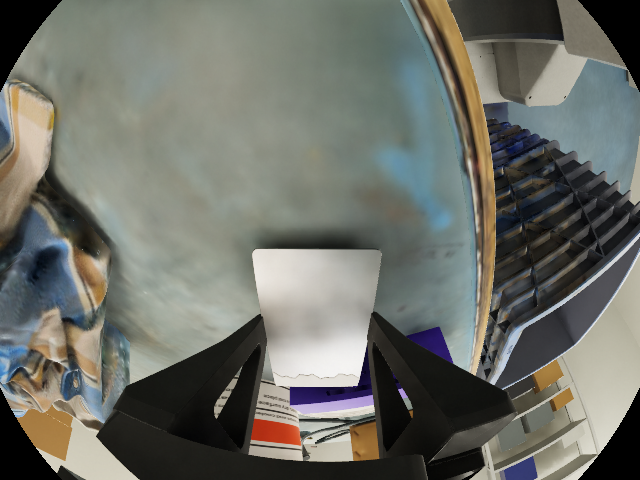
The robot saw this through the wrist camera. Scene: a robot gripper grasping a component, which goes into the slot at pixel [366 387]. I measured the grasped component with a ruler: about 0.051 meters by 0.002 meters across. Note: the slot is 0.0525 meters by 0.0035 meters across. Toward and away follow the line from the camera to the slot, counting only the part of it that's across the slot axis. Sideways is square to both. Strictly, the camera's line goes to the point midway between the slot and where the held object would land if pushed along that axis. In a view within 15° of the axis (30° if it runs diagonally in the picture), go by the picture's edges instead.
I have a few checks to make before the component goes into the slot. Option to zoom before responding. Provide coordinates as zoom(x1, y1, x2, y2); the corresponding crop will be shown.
zoom(130, 120, 490, 480)
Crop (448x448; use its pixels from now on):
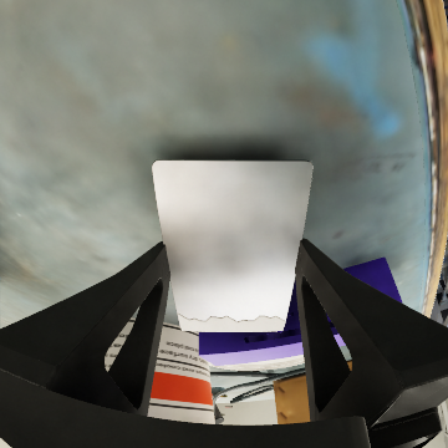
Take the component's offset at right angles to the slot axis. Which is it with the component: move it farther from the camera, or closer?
Move it closer to the camera, 13.6 mm.
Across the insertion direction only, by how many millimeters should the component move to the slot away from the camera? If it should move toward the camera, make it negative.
-13.6 mm
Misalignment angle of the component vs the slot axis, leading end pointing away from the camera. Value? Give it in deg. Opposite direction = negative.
-8
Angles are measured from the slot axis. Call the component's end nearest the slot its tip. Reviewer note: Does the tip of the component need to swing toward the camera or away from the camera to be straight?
The tip needs to swing 8° away from the camera.
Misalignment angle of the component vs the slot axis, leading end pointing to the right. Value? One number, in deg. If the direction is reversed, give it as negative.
-18
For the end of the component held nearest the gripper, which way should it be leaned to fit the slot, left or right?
left
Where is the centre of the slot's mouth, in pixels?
[294, 332]
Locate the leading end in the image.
[232, 331]
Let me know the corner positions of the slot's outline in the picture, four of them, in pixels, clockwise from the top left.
[243, 337], [344, 317], [346, 323], [244, 343]
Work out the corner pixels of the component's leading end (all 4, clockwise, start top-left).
[181, 327], [282, 328], [283, 331], [181, 331]
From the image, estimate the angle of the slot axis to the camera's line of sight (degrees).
17°
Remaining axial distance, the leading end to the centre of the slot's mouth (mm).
9.8 mm
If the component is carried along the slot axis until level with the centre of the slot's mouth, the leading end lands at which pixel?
[236, 336]
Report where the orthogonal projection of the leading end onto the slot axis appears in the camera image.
[293, 327]
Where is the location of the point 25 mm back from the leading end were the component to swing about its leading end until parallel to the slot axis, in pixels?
[218, 314]
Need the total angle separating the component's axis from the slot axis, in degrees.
20°
